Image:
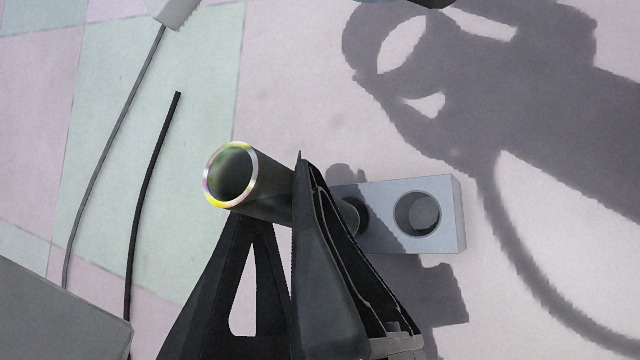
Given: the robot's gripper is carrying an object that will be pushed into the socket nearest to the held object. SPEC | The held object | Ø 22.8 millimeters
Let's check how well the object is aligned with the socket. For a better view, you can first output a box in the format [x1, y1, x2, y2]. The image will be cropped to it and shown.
[220, 150, 390, 320]
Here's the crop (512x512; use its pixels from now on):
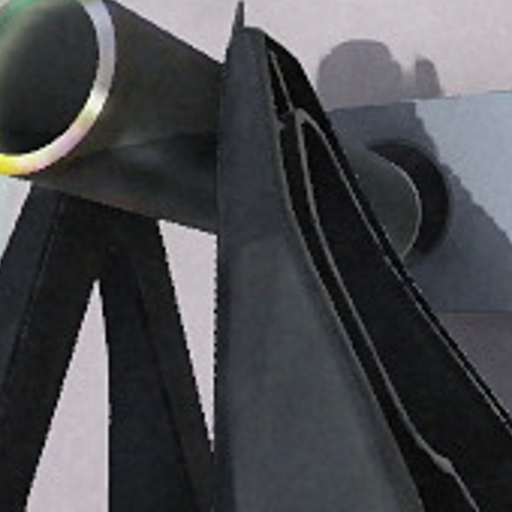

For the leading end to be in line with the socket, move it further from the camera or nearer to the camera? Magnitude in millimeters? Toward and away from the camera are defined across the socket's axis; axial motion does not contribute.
nearer, 2.5 mm

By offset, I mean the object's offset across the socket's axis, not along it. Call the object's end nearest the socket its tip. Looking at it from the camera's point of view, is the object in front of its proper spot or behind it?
behind

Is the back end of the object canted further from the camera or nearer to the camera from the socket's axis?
nearer

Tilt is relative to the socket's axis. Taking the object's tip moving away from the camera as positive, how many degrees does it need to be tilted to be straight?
-2°

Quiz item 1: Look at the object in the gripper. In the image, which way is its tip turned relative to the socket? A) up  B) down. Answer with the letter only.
B

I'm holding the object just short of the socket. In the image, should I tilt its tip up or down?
Up

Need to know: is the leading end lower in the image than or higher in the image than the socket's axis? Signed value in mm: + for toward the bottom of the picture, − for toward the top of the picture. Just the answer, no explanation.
2.5

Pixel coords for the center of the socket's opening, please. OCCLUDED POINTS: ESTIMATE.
(390, 203)

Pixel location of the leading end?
(364, 215)

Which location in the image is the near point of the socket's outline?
(448, 206)

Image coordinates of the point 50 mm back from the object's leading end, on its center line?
(241, 162)

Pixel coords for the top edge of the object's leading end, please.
(370, 157)

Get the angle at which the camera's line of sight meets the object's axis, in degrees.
24°

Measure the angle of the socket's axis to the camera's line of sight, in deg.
23°

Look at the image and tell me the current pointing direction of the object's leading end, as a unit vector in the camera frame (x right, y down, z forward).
[0.42, 0.26, 0.87]

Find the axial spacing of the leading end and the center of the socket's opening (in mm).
6.5 mm

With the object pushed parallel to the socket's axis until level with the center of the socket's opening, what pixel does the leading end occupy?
(378, 216)

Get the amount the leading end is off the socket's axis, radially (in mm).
3.6 mm
